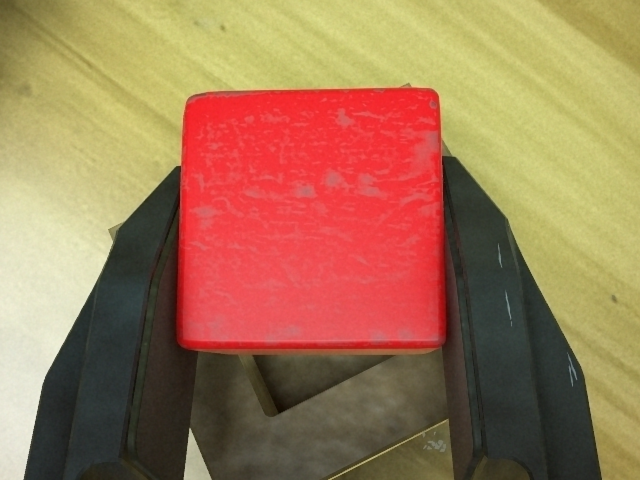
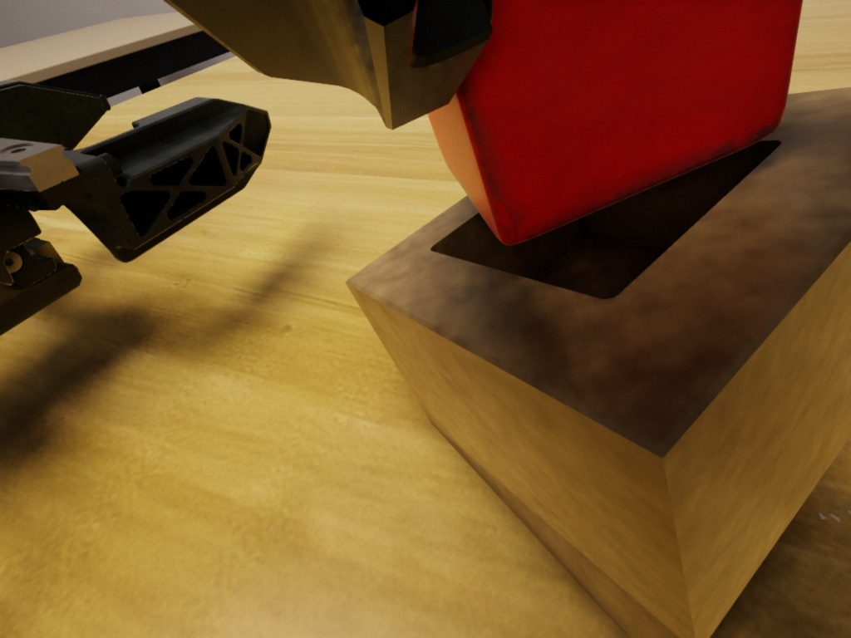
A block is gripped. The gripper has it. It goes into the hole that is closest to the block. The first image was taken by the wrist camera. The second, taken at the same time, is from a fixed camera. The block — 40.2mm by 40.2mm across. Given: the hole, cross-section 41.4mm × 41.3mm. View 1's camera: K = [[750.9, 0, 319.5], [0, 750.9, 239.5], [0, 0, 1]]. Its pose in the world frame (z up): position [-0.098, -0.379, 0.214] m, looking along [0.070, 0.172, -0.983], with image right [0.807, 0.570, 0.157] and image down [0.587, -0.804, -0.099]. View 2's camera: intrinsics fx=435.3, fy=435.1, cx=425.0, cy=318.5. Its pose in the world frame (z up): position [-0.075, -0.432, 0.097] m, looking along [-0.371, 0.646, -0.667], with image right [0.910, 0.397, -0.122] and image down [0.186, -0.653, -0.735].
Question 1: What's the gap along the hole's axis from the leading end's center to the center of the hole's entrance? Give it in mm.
6.6 mm
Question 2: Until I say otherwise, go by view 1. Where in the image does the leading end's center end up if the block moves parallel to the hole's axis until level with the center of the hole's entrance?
(328, 262)
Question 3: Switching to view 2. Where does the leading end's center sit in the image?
(576, 153)
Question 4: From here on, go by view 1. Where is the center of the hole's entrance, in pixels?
(315, 284)
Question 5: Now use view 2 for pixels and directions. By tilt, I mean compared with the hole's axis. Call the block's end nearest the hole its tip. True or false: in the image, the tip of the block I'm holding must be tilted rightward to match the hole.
True
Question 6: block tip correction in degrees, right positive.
4
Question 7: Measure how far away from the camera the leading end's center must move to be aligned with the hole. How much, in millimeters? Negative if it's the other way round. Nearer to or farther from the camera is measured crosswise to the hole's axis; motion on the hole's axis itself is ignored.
-5.3
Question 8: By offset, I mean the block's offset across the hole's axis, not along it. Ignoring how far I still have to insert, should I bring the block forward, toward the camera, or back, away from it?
I should bring it forward.
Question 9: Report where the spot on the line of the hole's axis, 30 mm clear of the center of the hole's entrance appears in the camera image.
(536, 5)
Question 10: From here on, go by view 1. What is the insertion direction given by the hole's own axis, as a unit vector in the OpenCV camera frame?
[0.10, 0.27, 0.96]
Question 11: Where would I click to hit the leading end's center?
(325, 254)
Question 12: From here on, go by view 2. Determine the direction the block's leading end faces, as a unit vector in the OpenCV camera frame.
[0.35, 0.71, 0.61]
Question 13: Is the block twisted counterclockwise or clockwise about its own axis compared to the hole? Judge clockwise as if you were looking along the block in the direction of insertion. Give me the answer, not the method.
Clockwise
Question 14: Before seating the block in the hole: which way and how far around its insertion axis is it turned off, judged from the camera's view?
clockwise 26°
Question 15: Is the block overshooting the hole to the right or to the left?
right
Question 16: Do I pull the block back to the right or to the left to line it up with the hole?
left
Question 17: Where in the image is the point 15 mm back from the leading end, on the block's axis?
(562, 60)
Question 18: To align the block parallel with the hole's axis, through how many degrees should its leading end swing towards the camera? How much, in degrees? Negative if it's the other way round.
5
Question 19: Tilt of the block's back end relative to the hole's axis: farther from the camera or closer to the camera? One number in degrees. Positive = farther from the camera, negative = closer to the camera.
-5
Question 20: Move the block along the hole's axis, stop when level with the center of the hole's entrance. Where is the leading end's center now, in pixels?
(584, 188)
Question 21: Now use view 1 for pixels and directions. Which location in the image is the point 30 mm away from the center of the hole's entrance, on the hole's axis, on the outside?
(297, 246)
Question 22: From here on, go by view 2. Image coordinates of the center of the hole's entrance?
(581, 202)
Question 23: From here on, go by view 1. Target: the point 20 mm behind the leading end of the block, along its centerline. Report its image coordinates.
(318, 237)
